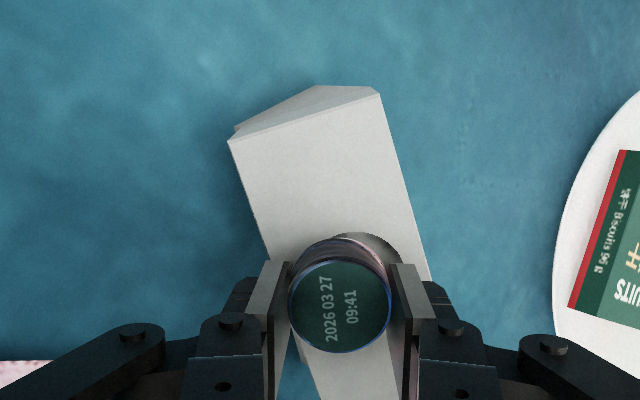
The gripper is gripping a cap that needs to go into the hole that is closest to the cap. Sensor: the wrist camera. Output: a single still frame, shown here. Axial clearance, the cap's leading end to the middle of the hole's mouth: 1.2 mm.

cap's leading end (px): [338, 283]
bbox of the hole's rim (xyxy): [303, 231, 406, 326]
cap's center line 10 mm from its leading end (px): [339, 298]
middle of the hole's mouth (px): [354, 280]
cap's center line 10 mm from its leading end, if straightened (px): [339, 298]
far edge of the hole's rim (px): [359, 326]
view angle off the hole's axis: 24°
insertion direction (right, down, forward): [0.00, -0.26, 0.97]
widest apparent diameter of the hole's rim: 103 px
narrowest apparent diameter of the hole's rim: 94 px
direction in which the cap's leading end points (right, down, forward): [0.00, -0.27, 0.96]
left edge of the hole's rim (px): [303, 285]
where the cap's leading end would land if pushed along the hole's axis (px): [338, 282]
